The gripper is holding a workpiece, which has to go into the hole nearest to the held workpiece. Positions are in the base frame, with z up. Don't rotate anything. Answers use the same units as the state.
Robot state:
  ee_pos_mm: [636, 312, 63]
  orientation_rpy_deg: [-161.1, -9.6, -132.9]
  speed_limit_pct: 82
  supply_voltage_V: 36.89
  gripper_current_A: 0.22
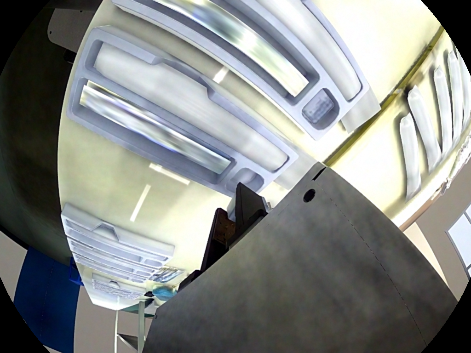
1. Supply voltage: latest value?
36.89 V
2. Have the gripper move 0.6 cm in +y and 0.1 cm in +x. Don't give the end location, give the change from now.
[1, 6, 0]
